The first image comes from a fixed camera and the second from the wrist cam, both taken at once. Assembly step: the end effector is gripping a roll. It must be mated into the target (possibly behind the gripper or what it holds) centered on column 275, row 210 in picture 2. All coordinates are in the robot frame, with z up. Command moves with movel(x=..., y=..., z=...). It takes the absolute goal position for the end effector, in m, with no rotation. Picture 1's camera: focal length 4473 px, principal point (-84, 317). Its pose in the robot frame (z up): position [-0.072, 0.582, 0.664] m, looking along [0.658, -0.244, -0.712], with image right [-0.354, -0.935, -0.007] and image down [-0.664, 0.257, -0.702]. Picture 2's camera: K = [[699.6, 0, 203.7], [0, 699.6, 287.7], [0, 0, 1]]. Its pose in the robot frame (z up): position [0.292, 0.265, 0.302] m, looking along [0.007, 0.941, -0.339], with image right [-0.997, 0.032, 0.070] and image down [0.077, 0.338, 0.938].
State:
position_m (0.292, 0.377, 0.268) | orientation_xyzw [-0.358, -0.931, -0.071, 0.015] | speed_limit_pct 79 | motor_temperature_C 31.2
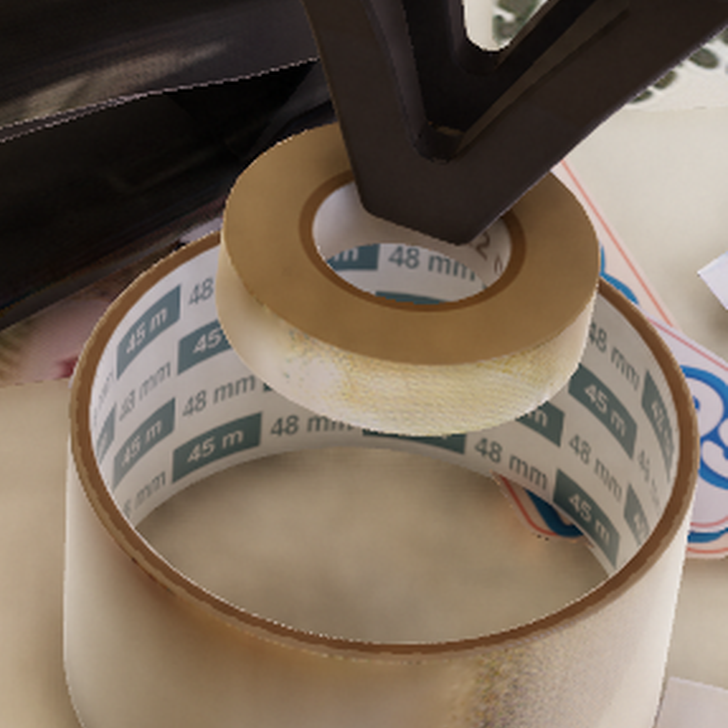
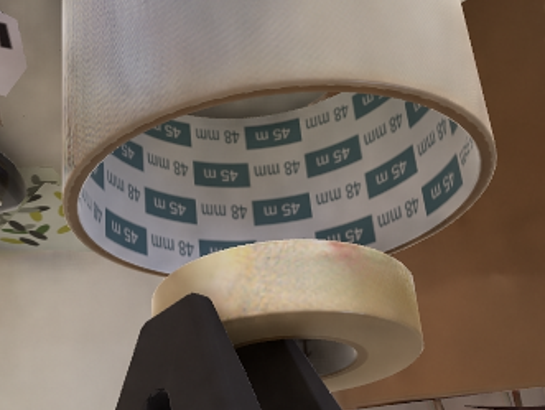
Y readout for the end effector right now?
0.377 m
